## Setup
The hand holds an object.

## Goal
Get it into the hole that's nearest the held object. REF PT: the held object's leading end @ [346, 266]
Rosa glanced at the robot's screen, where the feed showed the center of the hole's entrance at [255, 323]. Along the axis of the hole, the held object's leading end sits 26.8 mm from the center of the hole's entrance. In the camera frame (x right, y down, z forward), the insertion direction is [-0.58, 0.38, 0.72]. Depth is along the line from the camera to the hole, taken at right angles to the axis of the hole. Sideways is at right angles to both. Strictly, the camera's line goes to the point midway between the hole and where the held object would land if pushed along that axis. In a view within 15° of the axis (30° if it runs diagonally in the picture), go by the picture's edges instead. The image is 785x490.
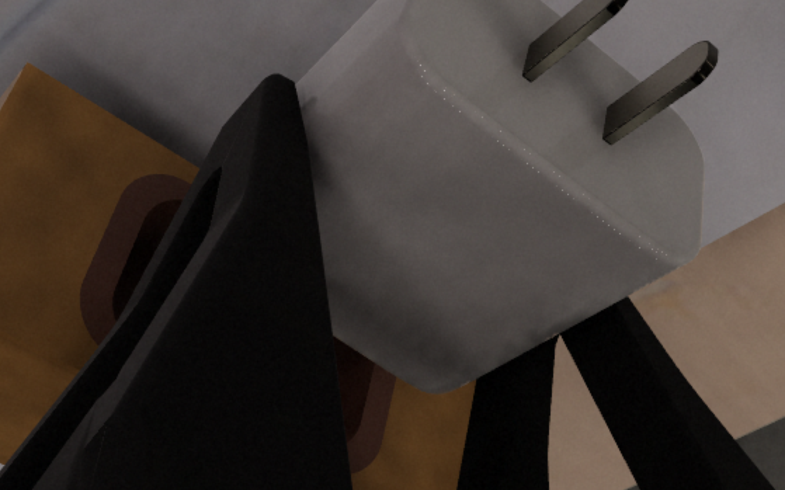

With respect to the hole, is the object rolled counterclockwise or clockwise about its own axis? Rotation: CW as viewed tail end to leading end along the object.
Clockwise
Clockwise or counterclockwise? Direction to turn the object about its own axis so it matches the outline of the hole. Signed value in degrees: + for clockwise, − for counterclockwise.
-6
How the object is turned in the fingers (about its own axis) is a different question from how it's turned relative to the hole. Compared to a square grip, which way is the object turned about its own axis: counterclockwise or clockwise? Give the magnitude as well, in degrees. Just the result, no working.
13° clockwise
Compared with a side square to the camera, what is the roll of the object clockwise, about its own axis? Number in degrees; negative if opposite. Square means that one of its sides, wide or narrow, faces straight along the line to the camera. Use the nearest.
-25
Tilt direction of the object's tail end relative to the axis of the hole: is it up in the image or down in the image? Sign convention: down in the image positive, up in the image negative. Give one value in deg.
-5
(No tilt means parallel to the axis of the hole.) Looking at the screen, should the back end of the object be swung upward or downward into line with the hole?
downward
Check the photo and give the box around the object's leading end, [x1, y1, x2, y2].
[203, 139, 469, 397]
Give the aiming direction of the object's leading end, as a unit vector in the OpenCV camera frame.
[-0.55, 0.46, 0.70]
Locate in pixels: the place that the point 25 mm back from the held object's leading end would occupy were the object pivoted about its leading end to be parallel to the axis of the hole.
[453, 203]
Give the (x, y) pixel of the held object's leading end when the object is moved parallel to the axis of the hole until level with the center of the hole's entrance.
[254, 320]
